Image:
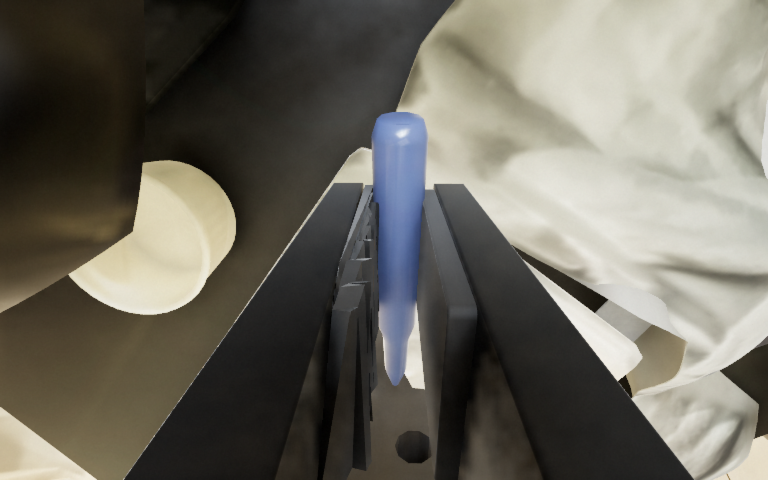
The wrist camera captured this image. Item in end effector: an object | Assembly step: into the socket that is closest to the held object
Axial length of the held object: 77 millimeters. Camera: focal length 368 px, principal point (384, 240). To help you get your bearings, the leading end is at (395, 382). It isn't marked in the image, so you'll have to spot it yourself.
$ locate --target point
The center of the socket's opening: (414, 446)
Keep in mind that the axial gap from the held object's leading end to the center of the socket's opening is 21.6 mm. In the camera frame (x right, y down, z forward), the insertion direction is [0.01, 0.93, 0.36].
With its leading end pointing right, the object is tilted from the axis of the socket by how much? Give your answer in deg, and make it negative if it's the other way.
-1
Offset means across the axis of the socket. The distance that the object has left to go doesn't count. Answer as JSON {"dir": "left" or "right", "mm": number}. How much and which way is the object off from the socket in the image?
{"dir": "left", "mm": 6.0}
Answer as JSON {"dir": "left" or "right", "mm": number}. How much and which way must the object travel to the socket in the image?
{"dir": "right", "mm": 6.0}
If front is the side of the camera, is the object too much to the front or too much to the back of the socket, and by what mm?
Too much to the back, 2.9 mm.
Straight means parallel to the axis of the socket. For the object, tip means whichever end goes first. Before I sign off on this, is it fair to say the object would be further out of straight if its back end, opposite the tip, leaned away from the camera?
No
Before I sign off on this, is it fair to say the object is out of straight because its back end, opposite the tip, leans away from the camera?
No
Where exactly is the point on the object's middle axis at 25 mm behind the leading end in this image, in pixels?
(396, 325)
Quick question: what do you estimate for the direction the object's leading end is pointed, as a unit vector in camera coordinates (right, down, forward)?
[0.01, 0.81, 0.59]
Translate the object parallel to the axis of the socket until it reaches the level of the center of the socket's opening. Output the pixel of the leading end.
(395, 437)
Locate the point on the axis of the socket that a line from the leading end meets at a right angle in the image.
(415, 391)
